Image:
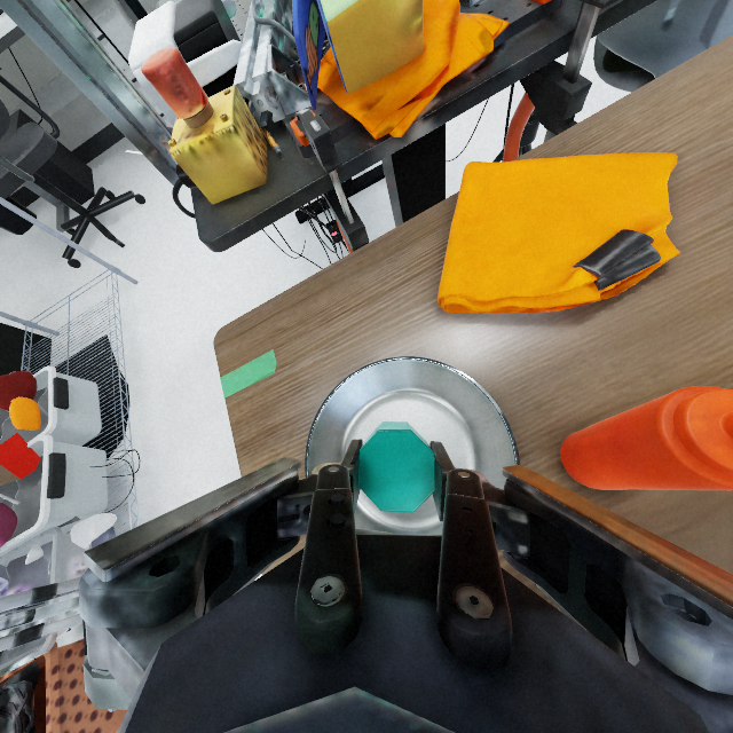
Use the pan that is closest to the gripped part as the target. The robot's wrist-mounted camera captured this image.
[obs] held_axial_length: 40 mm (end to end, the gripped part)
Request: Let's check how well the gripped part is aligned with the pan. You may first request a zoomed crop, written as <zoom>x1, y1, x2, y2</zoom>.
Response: <zoom>170, 250, 580, 660</zoom>
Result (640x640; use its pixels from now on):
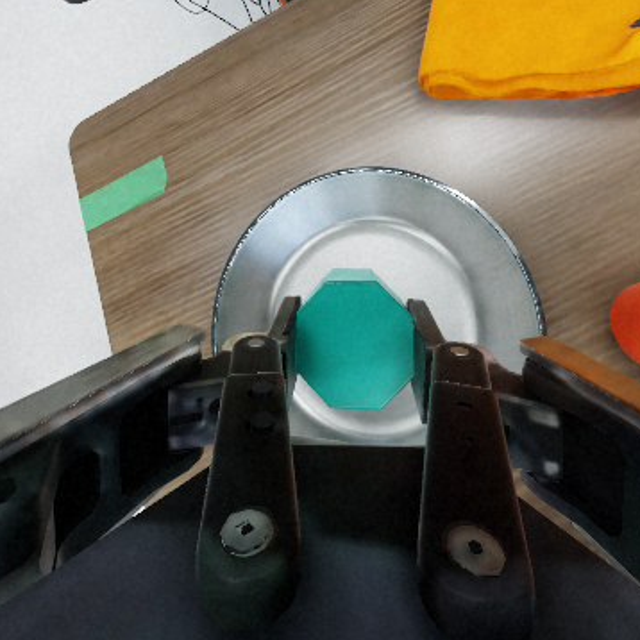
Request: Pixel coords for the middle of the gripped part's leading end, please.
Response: (353, 316)
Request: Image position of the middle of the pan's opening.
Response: (362, 319)
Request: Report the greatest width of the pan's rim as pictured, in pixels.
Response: 343 px
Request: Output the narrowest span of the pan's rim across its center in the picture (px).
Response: 316 px
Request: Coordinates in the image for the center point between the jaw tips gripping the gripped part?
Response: (354, 323)
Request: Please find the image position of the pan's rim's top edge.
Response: (356, 172)
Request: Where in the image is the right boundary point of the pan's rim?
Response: (536, 318)
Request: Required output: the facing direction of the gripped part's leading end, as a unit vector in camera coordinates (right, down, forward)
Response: [0.10, 0.10, 0.99]
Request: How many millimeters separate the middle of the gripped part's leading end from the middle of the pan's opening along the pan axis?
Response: Hard to tell from nearly end-on: roughly 1 to 20 mm. A side view would settle it.
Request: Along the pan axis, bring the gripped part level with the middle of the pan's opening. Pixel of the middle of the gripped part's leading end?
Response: (356, 317)
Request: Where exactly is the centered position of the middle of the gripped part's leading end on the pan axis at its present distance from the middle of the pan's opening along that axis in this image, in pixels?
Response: (359, 318)
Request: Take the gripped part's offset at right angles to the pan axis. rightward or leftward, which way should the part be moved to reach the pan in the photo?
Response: rightward
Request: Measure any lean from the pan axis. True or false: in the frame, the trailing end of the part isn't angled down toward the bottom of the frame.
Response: False
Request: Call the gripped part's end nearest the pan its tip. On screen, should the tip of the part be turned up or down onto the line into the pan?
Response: down
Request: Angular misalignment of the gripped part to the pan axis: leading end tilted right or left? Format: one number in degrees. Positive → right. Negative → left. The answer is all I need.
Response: -8.4
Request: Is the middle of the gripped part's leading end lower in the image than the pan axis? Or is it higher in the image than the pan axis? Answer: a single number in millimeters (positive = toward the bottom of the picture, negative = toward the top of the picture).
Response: -1.0
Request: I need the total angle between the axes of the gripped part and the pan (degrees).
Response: 16.4°
